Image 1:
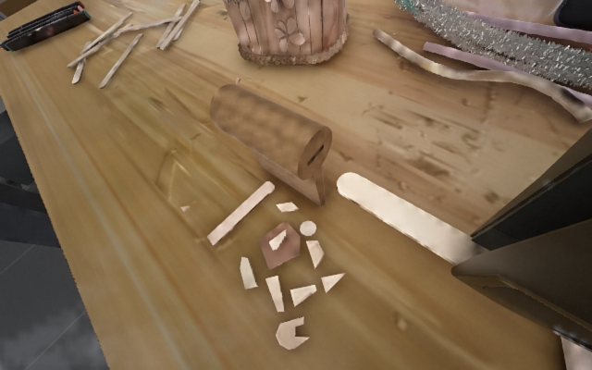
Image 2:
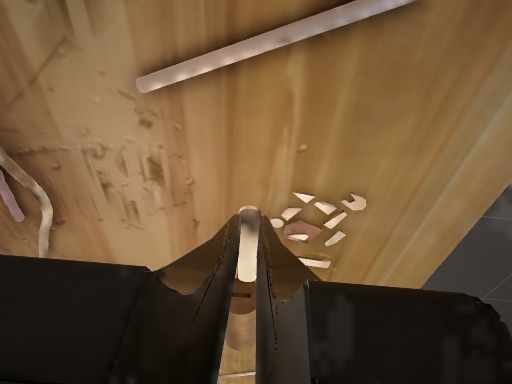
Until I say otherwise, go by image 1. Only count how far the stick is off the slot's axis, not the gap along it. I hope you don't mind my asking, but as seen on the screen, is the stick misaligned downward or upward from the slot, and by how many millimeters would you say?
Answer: Downward, 3 mm
